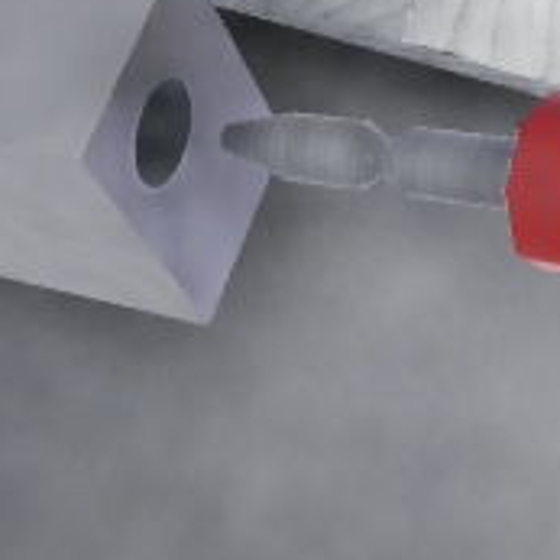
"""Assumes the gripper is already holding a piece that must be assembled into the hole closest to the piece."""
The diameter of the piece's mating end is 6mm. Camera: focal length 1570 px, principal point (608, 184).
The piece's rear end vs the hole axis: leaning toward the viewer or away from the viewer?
toward
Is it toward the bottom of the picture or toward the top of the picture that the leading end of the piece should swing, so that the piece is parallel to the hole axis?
up
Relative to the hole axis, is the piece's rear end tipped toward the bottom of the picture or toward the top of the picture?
up
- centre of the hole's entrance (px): (164, 133)
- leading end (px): (227, 138)
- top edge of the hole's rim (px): (176, 78)
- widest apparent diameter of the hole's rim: 112 px
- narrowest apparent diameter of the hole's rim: 52 px
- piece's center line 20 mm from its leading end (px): (418, 162)
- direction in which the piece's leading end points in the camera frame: [-0.91, -0.12, 0.40]
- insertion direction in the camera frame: [-0.96, -0.20, 0.19]
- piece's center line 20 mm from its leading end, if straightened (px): (436, 182)
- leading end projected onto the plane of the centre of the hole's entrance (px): (165, 124)
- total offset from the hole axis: 0.8 mm
